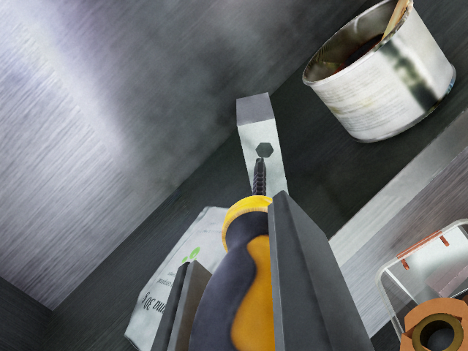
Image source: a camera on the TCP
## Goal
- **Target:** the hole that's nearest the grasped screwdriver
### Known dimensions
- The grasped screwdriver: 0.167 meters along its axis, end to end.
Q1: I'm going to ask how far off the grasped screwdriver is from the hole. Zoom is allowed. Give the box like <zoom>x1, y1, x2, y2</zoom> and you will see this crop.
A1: <zoom>210, 100, 310, 200</zoom>
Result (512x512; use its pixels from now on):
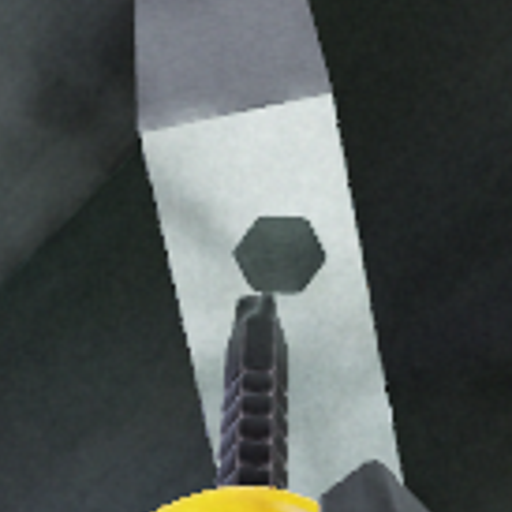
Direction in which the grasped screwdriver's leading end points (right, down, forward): [0.07, -0.39, 0.92]
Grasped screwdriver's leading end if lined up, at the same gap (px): (283, 273)

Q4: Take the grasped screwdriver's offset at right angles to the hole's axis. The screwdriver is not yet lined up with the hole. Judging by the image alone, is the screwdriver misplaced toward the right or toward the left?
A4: Toward the left

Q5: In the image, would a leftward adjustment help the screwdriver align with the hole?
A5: No
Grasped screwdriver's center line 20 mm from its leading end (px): (257, 372)
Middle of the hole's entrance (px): (280, 255)

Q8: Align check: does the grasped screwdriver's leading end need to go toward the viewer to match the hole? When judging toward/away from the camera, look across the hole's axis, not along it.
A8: Yes

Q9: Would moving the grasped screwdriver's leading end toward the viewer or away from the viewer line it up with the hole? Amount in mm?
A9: 2.3 mm toward
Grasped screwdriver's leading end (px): (259, 297)

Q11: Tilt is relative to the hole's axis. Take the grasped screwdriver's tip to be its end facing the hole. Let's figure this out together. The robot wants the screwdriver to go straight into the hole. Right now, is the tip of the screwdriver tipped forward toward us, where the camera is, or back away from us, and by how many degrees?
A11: Back away from us, 4.8 degrees.

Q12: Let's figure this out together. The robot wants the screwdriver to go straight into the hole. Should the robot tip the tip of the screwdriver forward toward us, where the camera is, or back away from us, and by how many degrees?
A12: Forward toward us, 4.8 degrees.
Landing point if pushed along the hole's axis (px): (256, 279)
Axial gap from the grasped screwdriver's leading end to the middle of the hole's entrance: 4.7 mm

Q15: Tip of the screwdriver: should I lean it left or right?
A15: Left.

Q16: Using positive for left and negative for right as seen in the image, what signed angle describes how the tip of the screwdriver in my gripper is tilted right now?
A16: -3.3°
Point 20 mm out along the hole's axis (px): (293, 338)
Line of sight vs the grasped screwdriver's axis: 20.7 deg
